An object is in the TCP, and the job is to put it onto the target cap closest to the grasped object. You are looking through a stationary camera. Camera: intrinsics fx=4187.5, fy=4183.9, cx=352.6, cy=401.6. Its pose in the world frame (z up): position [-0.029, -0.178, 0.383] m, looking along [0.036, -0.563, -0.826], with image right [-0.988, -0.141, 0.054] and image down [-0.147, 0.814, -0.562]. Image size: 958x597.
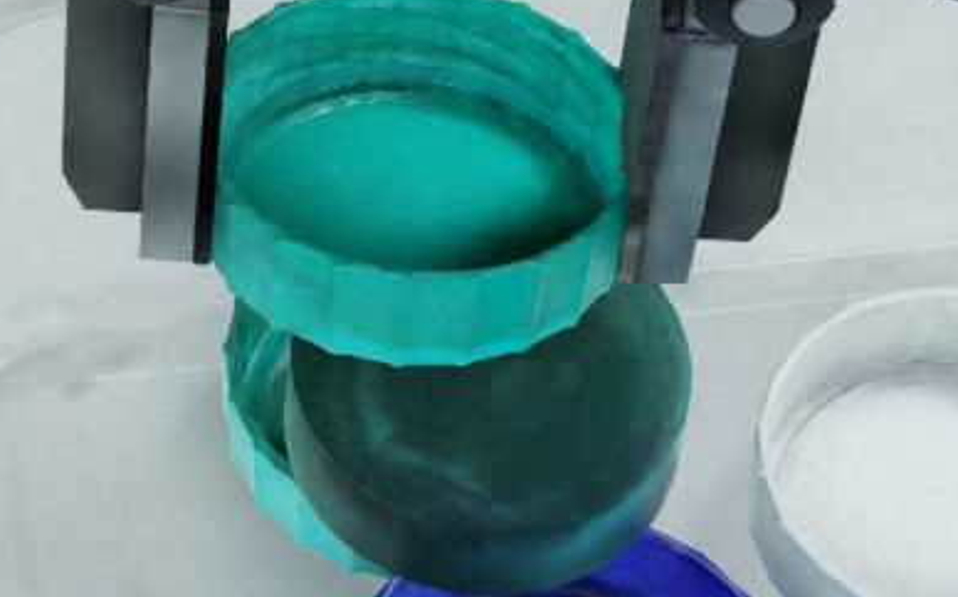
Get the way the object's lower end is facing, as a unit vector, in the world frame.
[-0.01, 0.18, -0.98]
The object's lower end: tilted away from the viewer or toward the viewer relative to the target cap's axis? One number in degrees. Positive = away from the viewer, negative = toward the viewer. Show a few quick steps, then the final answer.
Lower end at (408, 222)
10 mm back along its center line: (417, 140)
If it were straight, that would be at (416, 155)
The difference has a component of 16.4 px away from the viewer
At about 8.85 px/mm, that's 16.4 / 8.85 = 1.9 mm
Its upper end leans asin(1.9 / 10) = 11° that way, so its lower end points toward the viewer
So: -11
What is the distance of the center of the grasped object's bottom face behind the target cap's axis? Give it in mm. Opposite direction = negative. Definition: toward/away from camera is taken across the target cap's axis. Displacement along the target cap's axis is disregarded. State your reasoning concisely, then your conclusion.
Lower end at (408, 222), target cap at (491, 361)
Gap along the axis ≈ 13.3 mm
Pushed straight on, it lands at (399, 306)
Its miss has a component of 43.0 px away from the viewer
Scale that way ≈ 8.72 px/mm
Offset = 43.0 / 8.72 = 4.9 mm
So: +4.9
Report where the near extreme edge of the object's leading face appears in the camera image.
(387, 374)
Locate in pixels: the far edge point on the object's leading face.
(428, 80)
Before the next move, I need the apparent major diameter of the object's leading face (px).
436
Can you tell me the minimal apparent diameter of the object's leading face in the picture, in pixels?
292
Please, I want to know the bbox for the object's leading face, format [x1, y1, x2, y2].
[192, 79, 626, 374]
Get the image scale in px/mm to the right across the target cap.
10.8
